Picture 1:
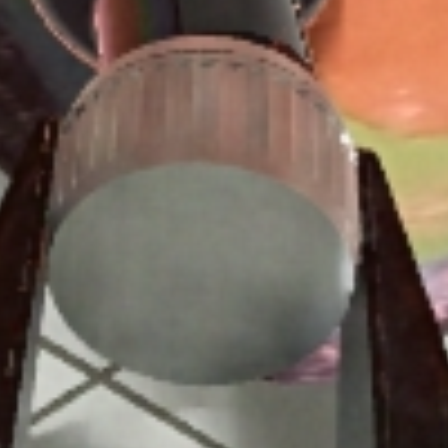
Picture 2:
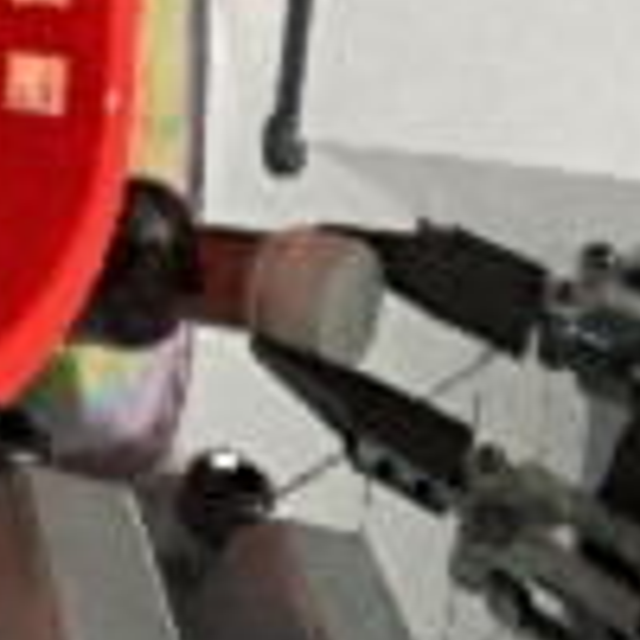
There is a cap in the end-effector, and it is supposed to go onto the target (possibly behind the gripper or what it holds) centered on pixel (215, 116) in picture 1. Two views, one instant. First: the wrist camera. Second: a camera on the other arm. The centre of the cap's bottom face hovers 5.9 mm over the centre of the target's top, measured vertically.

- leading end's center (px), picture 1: (204, 152)
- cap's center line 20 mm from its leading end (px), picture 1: (198, 275)
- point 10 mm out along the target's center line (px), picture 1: (226, 176)
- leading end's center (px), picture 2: (280, 293)
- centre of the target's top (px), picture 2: (261, 282)
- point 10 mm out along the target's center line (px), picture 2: (297, 288)
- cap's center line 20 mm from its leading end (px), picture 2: (348, 312)
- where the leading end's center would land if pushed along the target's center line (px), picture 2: (259, 289)
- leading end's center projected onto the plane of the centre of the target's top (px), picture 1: (198, 117)
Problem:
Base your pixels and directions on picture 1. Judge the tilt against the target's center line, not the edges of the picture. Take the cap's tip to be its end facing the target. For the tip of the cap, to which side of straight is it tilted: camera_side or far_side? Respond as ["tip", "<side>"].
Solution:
["tip", "far_side"]
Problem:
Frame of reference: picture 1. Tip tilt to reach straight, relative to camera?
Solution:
6° toward the camera.
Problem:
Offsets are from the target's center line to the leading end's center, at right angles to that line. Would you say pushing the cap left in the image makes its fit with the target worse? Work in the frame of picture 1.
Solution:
Yes
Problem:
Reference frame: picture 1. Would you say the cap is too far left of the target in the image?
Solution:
Yes
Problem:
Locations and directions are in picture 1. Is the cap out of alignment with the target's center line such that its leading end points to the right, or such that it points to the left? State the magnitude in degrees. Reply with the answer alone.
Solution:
right, 8 deg
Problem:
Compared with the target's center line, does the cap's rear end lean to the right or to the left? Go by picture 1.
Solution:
left
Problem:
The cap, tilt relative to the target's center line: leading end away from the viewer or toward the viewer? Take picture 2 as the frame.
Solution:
away
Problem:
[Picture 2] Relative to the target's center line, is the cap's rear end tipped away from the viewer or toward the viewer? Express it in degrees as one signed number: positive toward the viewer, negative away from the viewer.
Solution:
9
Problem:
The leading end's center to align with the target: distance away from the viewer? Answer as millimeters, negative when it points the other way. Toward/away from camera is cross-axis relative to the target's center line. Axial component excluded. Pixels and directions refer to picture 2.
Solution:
0.9
